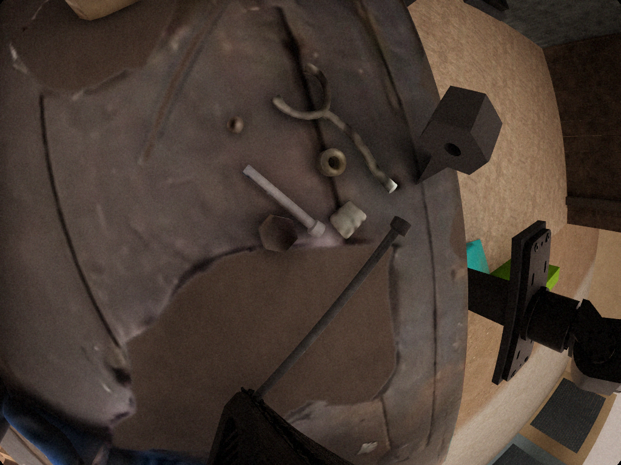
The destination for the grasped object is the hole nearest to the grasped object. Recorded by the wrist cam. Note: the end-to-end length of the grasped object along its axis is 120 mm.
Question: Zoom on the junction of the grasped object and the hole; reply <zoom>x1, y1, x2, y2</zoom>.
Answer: <zoom>340, 70, 560, 290</zoom>
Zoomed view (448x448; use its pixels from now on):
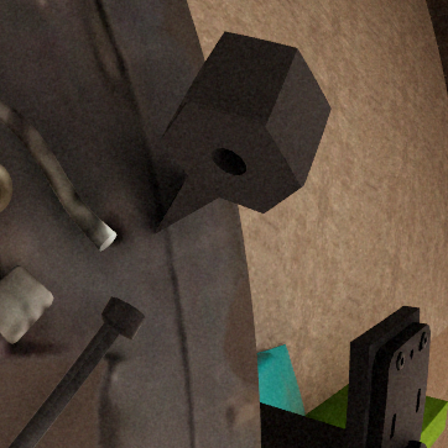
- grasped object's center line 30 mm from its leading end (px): (31, 439)
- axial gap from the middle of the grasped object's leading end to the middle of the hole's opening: 42.9 mm
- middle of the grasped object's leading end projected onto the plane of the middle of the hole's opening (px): (219, 140)

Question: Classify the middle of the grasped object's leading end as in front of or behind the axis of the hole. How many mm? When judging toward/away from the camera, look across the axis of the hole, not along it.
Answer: in front, 5.4 mm

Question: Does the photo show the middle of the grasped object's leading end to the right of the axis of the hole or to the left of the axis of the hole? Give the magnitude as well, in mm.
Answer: left, 3.9 mm

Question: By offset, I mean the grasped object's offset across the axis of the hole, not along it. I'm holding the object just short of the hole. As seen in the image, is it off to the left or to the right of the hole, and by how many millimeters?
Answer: To the left, 3.9 mm
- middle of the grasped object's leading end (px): (128, 306)

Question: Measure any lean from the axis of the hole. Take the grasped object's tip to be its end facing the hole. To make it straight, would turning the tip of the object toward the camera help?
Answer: No
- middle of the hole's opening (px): (228, 162)
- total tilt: 7°
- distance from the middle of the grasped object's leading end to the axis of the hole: 6.6 mm
